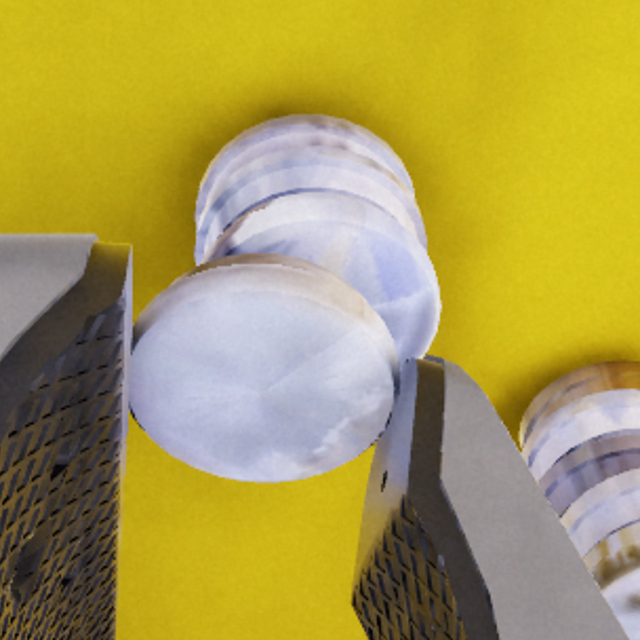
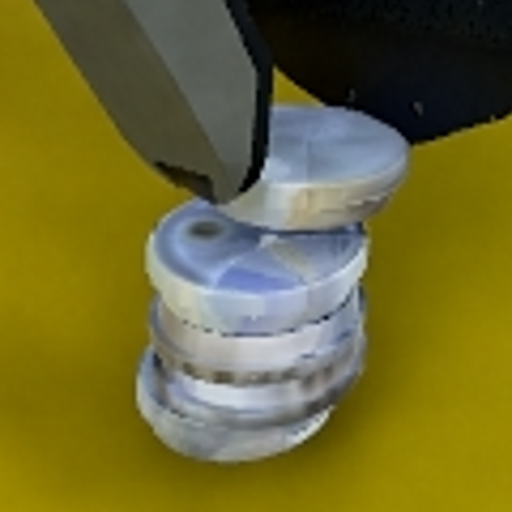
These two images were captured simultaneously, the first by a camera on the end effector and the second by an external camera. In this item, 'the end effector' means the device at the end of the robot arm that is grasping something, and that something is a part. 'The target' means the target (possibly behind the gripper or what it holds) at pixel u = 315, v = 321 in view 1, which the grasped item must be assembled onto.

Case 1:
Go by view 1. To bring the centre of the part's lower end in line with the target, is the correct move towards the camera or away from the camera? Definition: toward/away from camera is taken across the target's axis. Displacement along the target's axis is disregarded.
away
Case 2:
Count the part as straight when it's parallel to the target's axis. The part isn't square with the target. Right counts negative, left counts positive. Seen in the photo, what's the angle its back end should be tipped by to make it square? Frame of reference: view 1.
-2.6°
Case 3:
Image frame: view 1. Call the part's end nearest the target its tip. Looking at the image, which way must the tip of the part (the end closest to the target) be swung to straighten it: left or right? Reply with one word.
left
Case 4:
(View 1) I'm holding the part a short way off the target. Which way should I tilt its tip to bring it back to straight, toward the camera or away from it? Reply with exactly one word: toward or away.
away
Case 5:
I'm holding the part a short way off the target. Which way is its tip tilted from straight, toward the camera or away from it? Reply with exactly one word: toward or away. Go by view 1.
toward
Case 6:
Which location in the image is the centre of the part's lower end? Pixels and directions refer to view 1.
(263, 346)
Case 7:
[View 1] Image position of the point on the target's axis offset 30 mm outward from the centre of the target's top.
(328, 566)
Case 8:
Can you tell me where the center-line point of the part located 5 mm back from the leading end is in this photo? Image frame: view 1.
(260, 382)
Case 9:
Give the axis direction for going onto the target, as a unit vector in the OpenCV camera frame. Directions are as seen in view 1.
[-0.02, -0.57, 0.82]
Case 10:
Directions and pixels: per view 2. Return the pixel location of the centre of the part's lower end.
(301, 187)
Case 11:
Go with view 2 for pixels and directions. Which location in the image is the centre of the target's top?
(263, 233)
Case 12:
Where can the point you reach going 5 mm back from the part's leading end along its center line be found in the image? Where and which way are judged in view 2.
(304, 151)
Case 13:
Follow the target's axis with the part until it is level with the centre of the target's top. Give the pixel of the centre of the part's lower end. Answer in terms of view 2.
(299, 220)
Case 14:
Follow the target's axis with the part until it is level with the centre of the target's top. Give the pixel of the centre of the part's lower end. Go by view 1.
(264, 315)
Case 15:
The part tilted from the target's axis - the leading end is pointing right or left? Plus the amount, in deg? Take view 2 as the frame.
0.1° left
